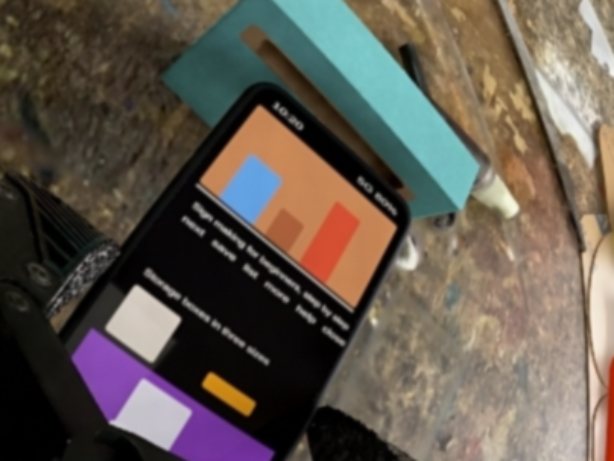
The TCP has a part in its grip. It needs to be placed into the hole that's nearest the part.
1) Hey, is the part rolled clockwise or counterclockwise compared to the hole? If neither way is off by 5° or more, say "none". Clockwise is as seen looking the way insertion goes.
counterclockwise
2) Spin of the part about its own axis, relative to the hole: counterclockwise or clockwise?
counterclockwise
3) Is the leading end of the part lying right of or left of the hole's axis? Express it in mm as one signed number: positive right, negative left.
+8
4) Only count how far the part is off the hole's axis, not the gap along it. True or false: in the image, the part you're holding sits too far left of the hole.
False
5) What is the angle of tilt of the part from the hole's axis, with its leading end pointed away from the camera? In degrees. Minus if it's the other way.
0
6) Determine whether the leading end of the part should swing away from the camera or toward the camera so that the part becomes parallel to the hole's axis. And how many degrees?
0°
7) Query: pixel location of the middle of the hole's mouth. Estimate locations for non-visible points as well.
[332, 119]
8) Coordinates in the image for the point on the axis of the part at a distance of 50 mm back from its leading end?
[274, 249]
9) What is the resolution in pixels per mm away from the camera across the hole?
1.6
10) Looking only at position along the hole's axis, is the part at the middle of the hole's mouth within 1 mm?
no
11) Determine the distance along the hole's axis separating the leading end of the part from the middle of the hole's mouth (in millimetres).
10 mm
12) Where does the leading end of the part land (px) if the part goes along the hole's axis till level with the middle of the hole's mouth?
[351, 128]
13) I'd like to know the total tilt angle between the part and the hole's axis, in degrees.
0°
